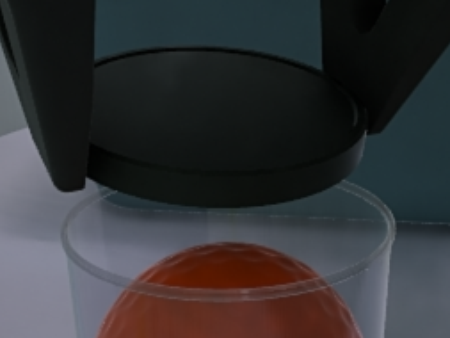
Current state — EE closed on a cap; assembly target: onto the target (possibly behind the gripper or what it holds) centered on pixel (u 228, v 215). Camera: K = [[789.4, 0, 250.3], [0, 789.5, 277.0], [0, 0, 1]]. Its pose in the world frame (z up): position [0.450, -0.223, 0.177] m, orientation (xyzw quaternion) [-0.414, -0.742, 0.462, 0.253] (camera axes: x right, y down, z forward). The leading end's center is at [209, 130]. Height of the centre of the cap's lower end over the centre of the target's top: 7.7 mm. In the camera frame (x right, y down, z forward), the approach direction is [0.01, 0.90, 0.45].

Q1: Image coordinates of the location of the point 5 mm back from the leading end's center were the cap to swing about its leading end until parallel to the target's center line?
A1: [208, 97]
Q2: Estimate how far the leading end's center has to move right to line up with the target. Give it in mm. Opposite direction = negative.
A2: 2.4
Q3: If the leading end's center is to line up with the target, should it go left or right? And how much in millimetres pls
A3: 2.4 mm right
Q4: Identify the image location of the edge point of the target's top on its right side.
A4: [393, 211]
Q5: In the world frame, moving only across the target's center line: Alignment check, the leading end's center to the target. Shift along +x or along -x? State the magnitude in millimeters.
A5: 11.8 mm +x
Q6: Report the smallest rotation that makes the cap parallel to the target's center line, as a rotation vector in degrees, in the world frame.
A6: [8, -5, 0]
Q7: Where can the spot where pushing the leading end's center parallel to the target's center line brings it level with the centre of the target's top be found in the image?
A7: [211, 178]
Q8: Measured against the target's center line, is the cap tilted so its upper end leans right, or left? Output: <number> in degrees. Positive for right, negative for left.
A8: 4
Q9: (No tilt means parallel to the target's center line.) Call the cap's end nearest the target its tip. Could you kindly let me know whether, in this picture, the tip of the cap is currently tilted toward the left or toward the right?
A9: The tip is tilted toward the left.
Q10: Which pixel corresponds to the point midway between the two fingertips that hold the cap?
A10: [218, 140]
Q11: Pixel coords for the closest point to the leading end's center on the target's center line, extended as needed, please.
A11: [227, 162]
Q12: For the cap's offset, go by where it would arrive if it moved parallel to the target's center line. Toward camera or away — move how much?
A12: 16.0 mm toward the camera.
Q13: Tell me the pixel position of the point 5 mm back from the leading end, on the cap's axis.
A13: [211, 99]
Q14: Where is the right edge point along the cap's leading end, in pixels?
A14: [361, 136]
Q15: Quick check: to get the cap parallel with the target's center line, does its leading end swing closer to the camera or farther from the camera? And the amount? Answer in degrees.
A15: 9° closer
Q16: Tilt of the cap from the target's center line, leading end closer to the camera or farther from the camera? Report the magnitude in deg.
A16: 9° farther
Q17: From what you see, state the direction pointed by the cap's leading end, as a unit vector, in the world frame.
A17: [-0.09, -0.15, -0.99]
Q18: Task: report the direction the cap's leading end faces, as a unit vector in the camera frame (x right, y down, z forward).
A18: [-0.07, 0.81, 0.58]
